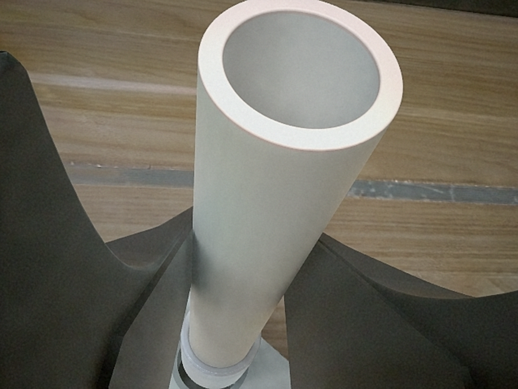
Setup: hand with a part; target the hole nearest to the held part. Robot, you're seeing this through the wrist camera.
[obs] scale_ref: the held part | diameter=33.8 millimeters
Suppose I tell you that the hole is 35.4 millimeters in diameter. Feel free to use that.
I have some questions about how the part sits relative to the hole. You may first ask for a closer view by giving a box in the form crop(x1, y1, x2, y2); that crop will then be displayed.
crop(100, 229, 260, 389)
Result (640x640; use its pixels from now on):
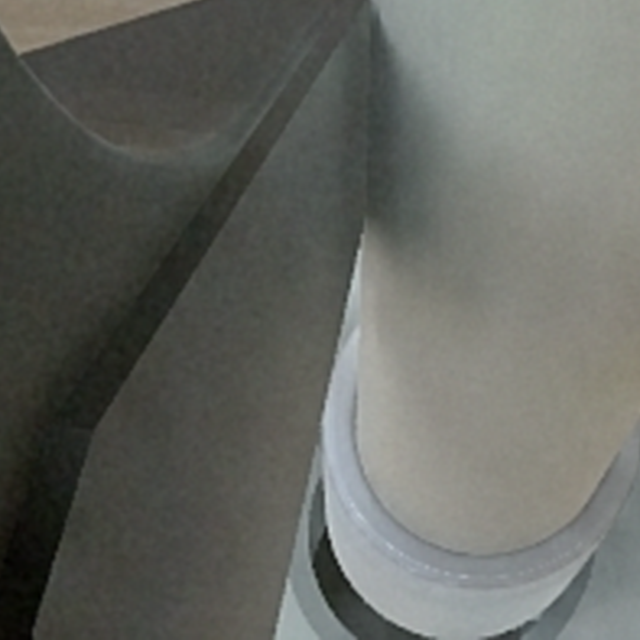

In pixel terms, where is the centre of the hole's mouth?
[442, 524]

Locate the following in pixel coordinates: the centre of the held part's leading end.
[462, 495]

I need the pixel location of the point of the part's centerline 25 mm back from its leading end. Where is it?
[475, 452]

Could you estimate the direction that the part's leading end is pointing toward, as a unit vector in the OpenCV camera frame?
[-0.14, 0.49, 0.86]

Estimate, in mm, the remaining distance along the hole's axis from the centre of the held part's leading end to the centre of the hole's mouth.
Can't tell exactly from nearly end-on: probably 7 to 34 mm. A look from the side would help.

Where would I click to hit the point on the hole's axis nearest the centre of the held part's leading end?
[451, 488]

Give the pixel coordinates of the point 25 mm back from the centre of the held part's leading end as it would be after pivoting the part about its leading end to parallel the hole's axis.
[476, 444]

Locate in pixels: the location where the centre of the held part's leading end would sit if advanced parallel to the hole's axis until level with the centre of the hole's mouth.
[453, 530]

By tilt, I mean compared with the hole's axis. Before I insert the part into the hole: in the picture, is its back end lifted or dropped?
Dropped

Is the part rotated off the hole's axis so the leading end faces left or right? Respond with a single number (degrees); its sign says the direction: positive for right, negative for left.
0
